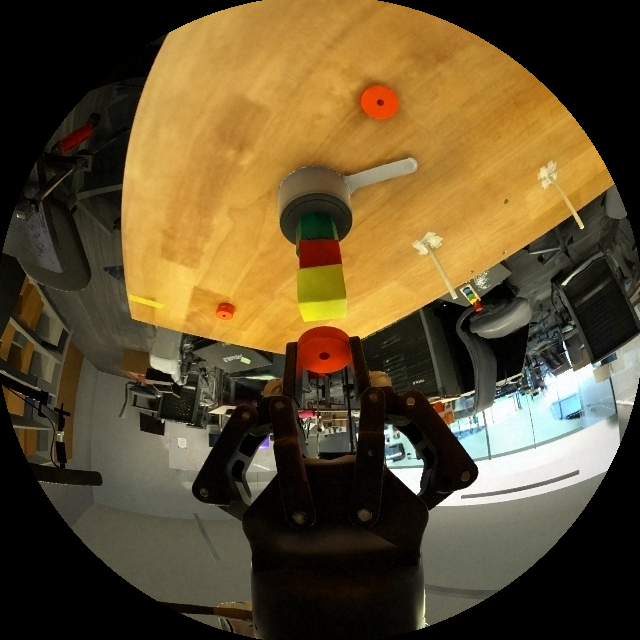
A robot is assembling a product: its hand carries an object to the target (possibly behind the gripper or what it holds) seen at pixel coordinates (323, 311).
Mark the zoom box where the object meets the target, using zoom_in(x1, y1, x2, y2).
zoom_in(240, 260, 360, 380)
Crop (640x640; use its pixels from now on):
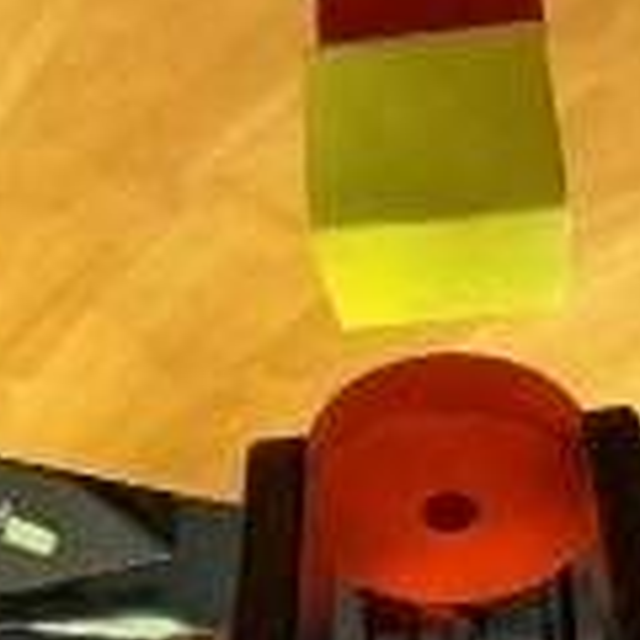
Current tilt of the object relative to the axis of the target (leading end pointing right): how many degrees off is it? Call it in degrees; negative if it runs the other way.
1
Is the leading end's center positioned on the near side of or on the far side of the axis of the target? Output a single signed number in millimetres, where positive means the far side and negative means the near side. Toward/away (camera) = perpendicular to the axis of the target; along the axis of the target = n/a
-2.2
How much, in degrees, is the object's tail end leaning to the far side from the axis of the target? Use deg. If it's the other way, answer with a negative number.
-21
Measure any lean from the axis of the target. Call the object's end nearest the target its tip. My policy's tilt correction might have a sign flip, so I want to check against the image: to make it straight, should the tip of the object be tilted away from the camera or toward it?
The tip should be tilted toward the camera.
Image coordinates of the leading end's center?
(449, 454)
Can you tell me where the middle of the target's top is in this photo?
(446, 275)
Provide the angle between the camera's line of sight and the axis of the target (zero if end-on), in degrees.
60
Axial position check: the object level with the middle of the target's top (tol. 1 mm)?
No
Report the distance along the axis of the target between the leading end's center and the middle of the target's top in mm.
27.3 mm
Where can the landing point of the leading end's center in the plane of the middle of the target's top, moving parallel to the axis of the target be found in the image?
(433, 267)
